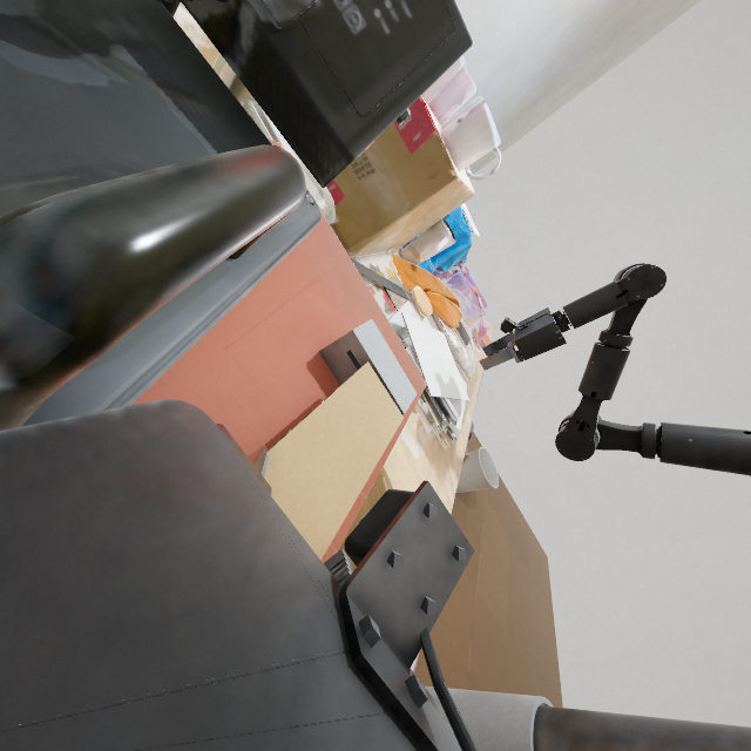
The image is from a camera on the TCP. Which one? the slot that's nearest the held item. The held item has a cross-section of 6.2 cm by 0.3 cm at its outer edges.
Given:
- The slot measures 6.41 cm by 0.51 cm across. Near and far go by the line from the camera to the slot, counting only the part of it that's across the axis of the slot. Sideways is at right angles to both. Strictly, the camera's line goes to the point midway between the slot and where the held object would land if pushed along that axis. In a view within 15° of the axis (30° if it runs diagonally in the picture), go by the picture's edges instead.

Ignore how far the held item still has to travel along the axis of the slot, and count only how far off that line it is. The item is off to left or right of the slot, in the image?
Right
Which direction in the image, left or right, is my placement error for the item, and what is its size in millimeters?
Right, 19.8 mm
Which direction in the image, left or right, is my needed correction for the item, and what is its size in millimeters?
Left, 19.8 mm
